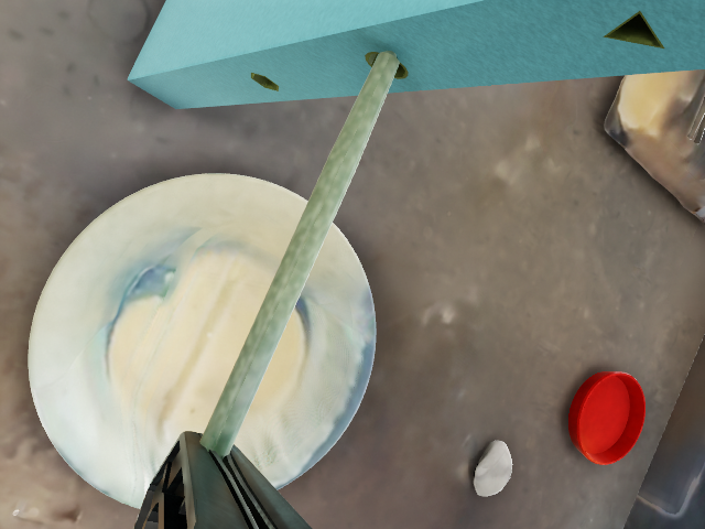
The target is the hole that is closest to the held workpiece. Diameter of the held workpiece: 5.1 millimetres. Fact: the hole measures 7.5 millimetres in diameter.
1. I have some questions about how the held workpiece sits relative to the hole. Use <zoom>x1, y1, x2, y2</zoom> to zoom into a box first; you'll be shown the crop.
<zoom>270, 0, 480, 210</zoom>
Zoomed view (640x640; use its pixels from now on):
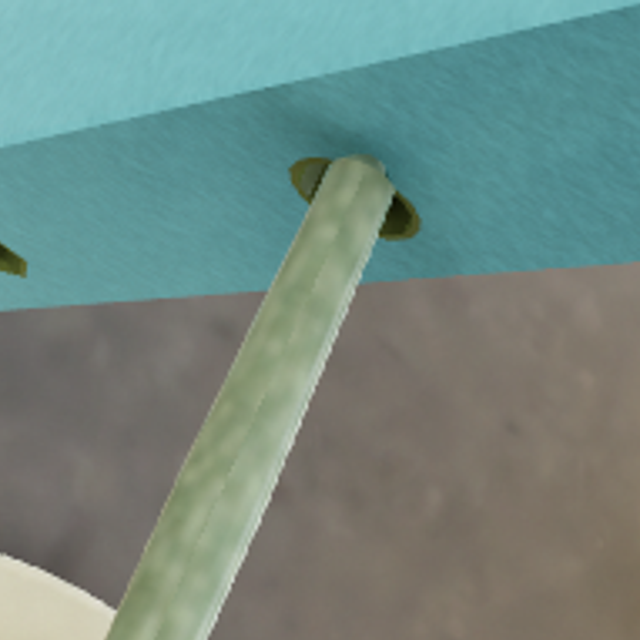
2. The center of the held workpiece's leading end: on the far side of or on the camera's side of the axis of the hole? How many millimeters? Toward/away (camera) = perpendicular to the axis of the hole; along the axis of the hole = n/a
Camera's side, 6.0 mm
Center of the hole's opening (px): [354, 200]
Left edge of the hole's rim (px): [297, 172]
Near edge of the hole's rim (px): [366, 175]
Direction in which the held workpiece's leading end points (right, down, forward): [0.40, -0.91, 0.08]
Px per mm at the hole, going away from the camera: 6.9
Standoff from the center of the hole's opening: 0.3 mm
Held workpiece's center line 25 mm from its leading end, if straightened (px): [191, 557]
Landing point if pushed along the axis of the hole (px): [371, 159]
